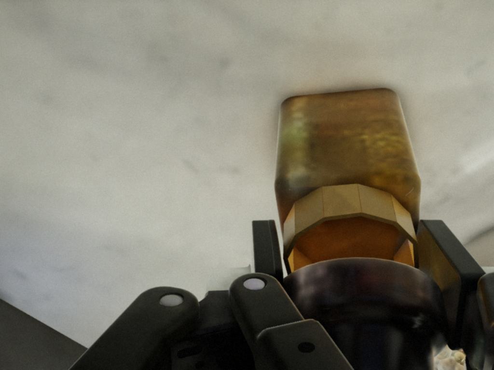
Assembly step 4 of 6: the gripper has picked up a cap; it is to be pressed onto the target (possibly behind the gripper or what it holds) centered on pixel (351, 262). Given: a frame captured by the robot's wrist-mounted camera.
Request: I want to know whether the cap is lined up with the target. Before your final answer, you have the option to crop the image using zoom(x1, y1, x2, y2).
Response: zoom(220, 120, 470, 370)
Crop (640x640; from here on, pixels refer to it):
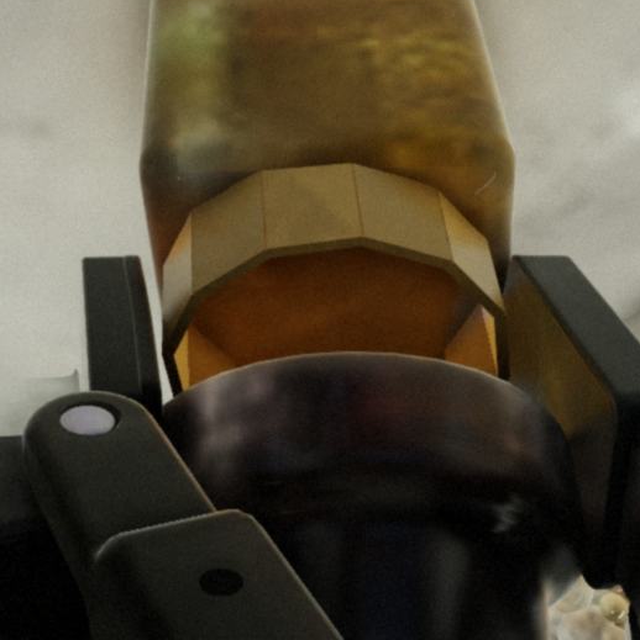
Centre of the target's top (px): (335, 365)
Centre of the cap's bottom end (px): (343, 449)
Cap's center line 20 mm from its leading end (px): (357, 627)
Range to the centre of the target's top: 16.2 cm
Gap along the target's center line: 9.3 mm
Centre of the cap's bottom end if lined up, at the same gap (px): (343, 429)
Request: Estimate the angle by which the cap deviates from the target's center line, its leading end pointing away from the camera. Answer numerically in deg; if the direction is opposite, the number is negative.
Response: -10
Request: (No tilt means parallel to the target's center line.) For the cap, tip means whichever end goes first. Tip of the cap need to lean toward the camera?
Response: No
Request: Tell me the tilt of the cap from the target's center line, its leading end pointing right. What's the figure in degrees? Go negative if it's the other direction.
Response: 2
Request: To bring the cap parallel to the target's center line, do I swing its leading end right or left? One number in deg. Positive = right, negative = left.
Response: -2
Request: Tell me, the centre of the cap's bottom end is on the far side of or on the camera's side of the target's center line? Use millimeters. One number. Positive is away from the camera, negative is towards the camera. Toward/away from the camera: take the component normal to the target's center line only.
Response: 3.4
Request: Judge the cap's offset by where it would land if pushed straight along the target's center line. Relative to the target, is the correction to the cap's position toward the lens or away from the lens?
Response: Toward the lens
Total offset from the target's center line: 3.4 mm
